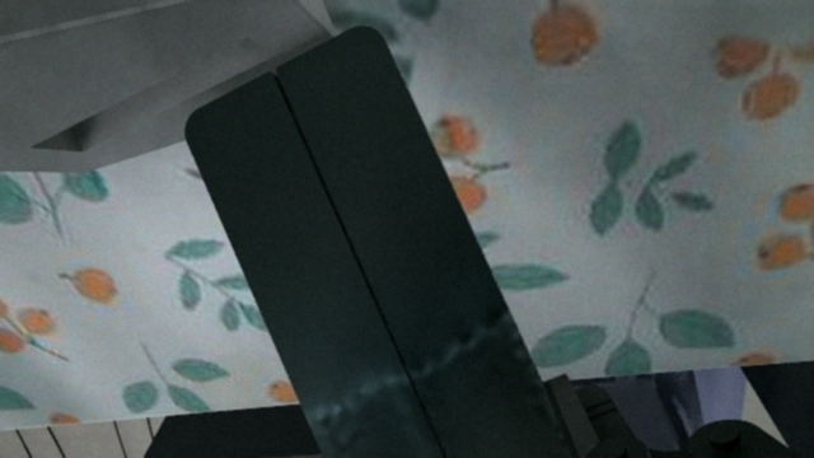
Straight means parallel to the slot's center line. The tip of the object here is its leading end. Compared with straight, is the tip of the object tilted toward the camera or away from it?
The tip is tilted 5° away from the camera.
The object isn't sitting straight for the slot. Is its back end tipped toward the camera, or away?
Toward
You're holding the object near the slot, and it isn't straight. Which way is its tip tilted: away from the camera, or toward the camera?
away
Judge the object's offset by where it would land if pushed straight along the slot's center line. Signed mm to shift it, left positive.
34.0 mm
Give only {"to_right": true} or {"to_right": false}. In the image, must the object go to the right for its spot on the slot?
{"to_right": false}
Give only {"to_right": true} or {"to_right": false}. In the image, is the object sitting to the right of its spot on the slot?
{"to_right": true}
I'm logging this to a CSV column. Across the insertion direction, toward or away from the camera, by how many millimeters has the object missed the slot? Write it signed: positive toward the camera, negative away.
-1.5
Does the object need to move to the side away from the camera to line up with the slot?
No
